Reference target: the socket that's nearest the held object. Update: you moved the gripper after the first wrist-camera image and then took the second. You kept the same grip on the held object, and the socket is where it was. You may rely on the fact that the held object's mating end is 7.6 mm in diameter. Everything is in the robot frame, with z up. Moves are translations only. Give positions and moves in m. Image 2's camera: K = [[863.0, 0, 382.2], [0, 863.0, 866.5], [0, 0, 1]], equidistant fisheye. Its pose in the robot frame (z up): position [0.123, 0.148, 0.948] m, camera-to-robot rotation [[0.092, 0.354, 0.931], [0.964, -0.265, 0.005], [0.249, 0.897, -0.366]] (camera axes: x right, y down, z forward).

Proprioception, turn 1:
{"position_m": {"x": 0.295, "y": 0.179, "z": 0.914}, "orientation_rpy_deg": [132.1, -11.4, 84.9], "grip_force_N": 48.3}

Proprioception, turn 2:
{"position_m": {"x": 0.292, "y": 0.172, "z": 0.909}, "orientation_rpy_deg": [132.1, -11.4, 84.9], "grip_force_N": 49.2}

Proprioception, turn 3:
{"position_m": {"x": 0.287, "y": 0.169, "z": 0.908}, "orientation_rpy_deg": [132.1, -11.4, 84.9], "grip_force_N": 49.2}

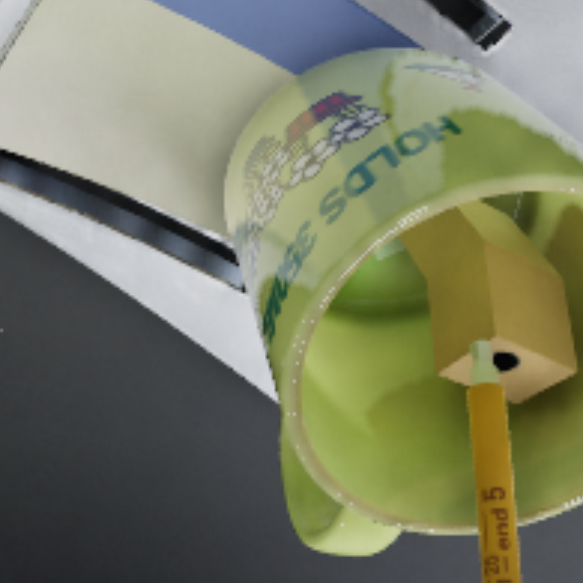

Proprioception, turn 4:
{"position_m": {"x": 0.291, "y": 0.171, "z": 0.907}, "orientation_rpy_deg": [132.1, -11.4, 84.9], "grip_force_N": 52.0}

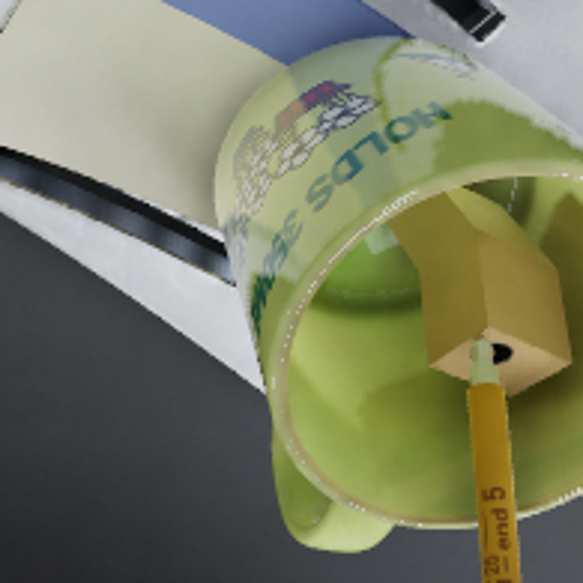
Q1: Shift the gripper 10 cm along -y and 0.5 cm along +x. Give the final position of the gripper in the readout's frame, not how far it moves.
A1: {"x": 0.296, "y": 0.071, "z": 0.907}
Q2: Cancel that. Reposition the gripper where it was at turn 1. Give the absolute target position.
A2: {"x": 0.295, "y": 0.179, "z": 0.914}
